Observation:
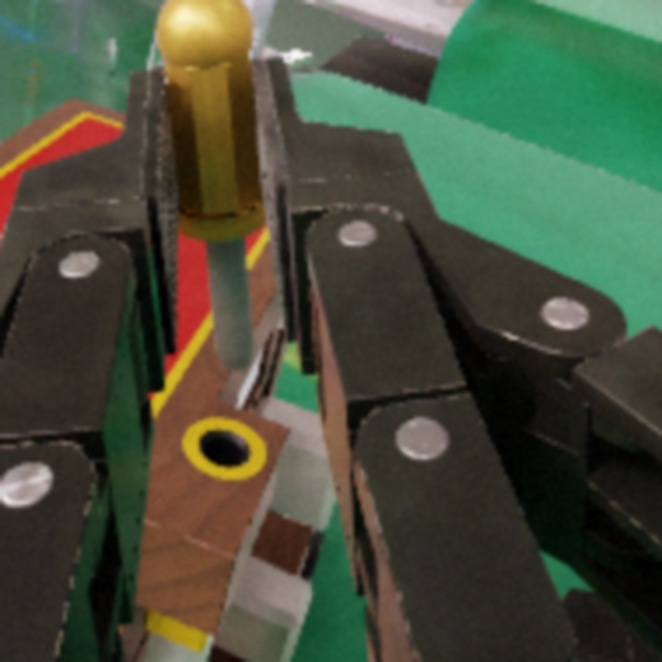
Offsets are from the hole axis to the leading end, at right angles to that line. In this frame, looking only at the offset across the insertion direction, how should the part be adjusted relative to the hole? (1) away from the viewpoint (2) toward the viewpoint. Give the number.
2
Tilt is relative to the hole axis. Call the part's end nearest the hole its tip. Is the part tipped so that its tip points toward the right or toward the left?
Its tip points toward the right.
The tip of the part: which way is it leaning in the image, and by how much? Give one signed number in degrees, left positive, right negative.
-16.4°
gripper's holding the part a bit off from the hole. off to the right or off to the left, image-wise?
to the left
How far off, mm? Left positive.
1.2 mm
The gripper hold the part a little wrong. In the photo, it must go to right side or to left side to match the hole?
Right side
